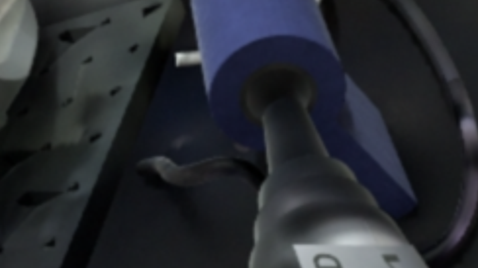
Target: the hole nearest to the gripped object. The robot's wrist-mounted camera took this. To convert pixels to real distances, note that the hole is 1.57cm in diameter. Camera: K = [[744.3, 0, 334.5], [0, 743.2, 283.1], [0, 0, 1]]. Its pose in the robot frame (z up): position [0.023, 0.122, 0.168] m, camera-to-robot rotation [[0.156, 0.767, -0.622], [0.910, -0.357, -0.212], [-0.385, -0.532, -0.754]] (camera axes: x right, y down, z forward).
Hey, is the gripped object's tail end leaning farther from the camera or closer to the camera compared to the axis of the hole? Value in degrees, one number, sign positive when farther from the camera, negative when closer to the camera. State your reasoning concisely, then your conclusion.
If it were straight, the gripped object would be seen about 38° from end-on
It's seen about 33° from end-on
Its tail end leans 38 - 33 = 5° closer to the camera, so its leading end points farther from the camera
=> -5
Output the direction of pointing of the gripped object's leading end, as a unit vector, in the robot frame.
[-0.99, -0.09, -0.07]
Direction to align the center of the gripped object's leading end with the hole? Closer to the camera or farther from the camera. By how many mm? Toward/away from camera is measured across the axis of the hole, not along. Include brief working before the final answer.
Leading end at (285, 117), hole at (278, 97)
Gap along the axis ≈ 14.3 mm
Pushed straight in, it lands at (274, 80)
Its miss has a component of 16.8 px closer to the camera
Scale that way ≈ 3.53 px/mm
Offset = 16.8 / 3.53 = 4.8 mm
=> Farther, 4.8 mm
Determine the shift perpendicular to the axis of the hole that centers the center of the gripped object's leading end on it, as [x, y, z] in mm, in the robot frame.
[0.1, -1.3, -4.6]
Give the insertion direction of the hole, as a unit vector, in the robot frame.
[-1.00, -0.06, 0.00]
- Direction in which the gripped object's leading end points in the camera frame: [-0.21, -0.70, 0.69]
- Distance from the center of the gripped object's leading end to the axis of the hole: 4.8 mm
